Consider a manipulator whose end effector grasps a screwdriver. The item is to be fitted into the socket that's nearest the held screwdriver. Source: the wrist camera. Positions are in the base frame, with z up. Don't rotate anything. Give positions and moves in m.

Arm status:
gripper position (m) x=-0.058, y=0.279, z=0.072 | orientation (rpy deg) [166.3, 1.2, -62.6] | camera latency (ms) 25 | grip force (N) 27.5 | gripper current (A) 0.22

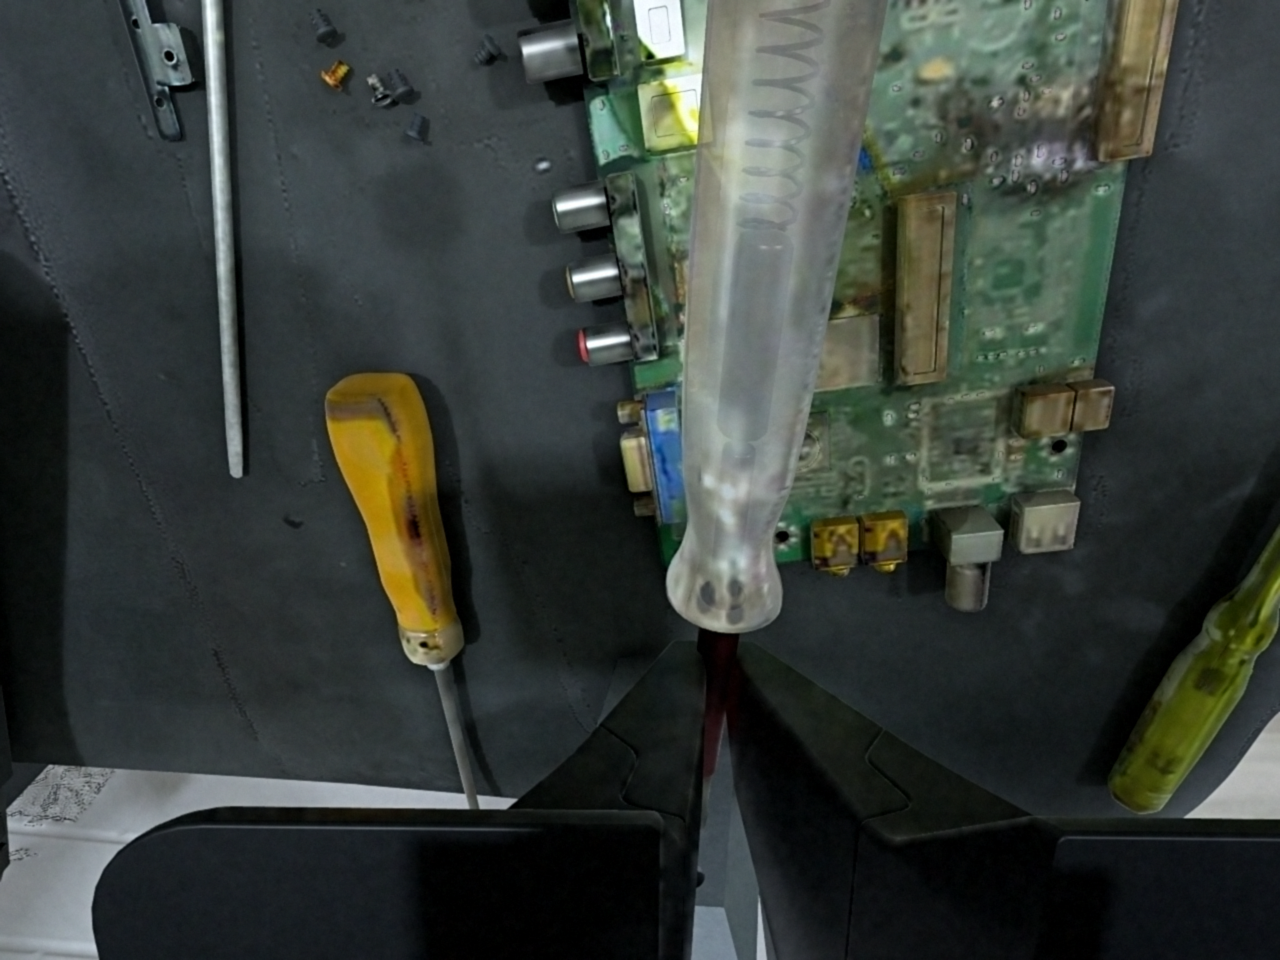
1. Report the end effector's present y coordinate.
0.279
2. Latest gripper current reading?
0.22 A
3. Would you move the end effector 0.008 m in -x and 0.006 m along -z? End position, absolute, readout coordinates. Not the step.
x=-0.066, y=0.279, z=0.066
